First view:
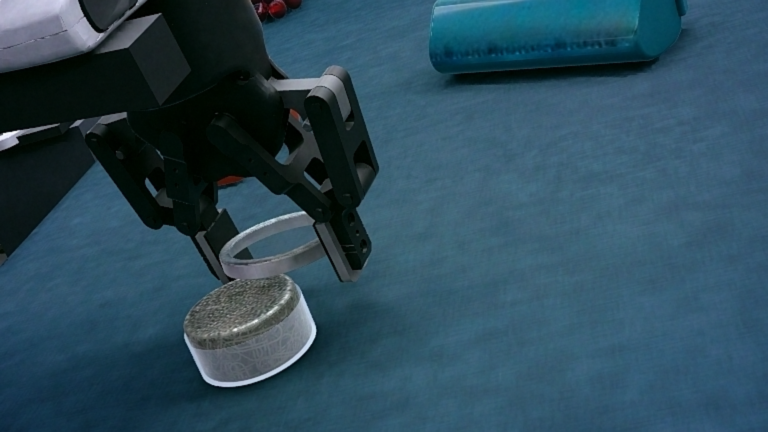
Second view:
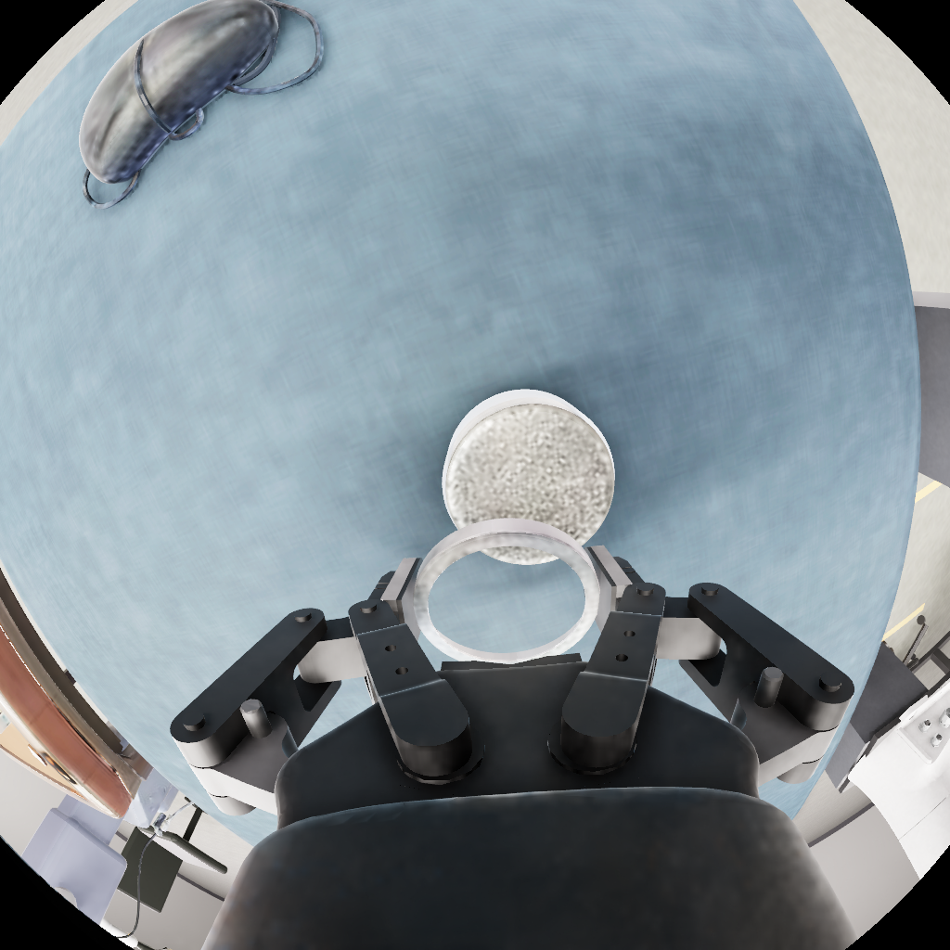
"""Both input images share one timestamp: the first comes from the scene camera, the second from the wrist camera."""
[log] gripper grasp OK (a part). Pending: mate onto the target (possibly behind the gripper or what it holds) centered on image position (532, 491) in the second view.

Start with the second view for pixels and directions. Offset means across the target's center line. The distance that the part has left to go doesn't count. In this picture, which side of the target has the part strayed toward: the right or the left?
It has strayed toward the left.
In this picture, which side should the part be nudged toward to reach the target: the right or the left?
It should be nudged toward the right.
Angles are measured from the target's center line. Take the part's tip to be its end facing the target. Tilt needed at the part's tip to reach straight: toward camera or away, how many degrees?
Away, 5°
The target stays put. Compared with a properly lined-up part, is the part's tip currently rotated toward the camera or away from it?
The tip is rotated 5° toward the camera.
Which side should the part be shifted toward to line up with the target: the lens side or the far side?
the lens side
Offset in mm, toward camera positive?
-33.6 mm
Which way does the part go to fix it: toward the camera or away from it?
Toward the camera, 33.6 mm.
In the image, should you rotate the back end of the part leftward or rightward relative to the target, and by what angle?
Rightward, 2°
